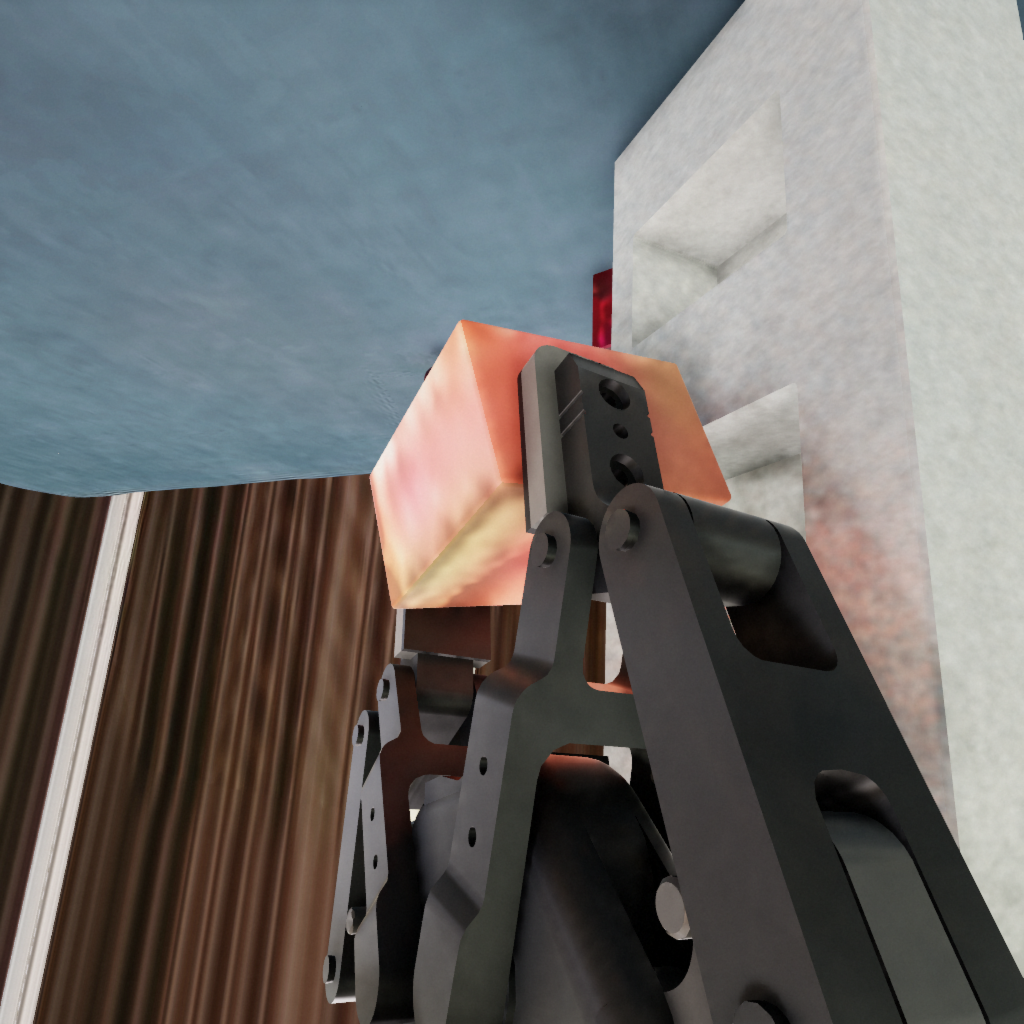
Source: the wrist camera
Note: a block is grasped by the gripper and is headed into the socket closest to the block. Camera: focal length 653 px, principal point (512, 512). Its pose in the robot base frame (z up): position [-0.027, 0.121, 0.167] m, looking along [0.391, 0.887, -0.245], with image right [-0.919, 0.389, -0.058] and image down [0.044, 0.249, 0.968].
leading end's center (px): (628, 492)
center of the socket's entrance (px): (701, 505)
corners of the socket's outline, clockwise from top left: (630, 461), (796, 380), (808, 571), (629, 599)
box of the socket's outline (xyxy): [629, 380, 808, 599]
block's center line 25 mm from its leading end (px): (546, 488)
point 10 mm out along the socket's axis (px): (667, 498)
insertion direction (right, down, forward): [0.91, 0.15, 0.39]
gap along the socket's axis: 12.8 mm
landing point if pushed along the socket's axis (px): (669, 500)
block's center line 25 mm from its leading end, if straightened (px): (540, 475)
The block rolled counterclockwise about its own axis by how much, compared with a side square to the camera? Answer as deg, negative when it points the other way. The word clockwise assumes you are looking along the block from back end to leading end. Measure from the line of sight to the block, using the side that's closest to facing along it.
32
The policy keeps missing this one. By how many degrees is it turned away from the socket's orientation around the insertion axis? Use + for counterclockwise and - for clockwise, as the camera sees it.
17°
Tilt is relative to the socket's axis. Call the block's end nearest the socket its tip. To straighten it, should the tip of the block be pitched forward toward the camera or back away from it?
The tip should be pitched forward toward the camera.
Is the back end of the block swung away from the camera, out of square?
No
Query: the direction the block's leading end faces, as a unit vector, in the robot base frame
[-0.58, 0.80, -0.16]
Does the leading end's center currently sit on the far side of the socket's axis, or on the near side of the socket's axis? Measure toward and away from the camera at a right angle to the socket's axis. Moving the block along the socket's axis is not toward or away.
far side
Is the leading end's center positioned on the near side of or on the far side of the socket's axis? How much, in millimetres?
13.0 mm to the far side
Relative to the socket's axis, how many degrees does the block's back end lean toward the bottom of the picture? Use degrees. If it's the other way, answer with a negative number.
6
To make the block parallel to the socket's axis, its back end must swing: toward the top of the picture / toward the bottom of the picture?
up
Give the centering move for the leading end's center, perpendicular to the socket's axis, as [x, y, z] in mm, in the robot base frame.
[-9.1, -8.4, 4.0]
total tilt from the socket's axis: 11°
